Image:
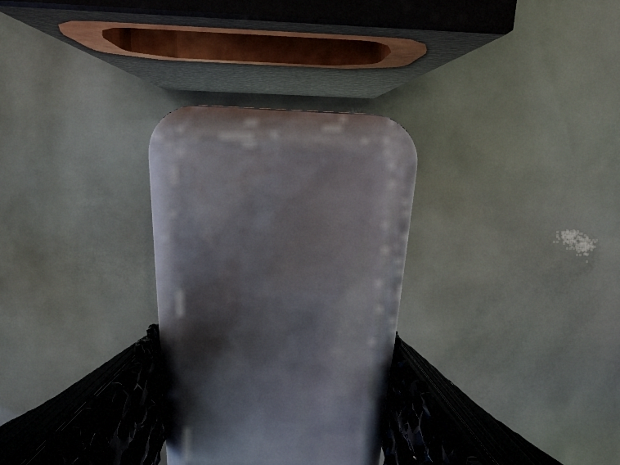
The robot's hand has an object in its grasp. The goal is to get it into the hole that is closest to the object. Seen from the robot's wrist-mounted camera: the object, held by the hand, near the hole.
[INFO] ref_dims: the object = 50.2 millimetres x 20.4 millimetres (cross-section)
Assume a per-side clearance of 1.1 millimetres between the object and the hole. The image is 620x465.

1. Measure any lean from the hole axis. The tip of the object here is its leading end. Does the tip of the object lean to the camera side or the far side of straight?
It leans to the camera side, by 5°.
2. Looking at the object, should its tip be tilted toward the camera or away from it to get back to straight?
away
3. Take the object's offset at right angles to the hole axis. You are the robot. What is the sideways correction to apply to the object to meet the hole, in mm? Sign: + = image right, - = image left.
-6.7 mm
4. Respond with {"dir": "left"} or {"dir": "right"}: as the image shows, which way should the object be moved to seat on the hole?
{"dir": "left"}
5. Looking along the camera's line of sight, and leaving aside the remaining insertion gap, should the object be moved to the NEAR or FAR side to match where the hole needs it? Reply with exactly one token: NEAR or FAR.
FAR
